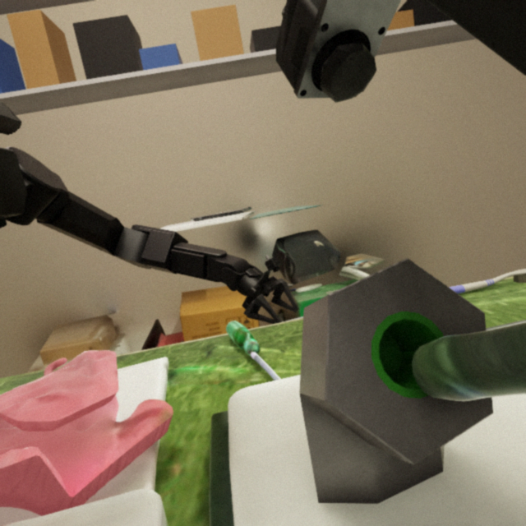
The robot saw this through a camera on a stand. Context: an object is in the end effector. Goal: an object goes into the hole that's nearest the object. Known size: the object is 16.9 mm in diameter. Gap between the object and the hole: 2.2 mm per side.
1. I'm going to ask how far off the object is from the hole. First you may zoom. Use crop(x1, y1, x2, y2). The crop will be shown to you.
crop(326, 260, 526, 460)
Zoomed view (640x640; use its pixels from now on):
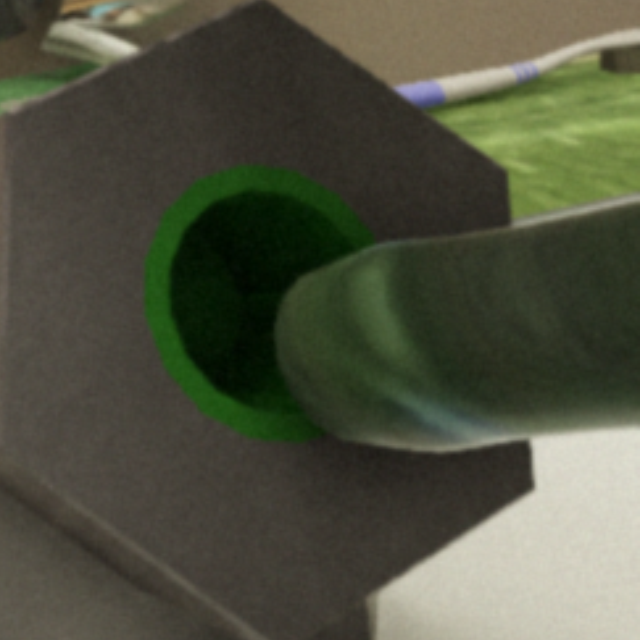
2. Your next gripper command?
Tilt the object's back end 6 deg down in the image and 8 deg closer to the camera, pivoting on its leading end. Move the object 5.3 mm up in the image. Then slide it straight in.
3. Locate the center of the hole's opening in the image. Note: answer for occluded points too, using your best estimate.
(272, 299)
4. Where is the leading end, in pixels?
(331, 356)
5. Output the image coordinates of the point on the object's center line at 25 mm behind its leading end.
(569, 323)
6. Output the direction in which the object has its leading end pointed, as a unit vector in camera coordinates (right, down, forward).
[-0.29, 0.36, 0.89]
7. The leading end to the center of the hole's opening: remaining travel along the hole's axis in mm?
6.7 mm
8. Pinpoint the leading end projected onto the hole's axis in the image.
(311, 297)
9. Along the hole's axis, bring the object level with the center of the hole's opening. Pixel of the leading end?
(290, 354)
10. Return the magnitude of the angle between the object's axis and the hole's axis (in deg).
10 deg
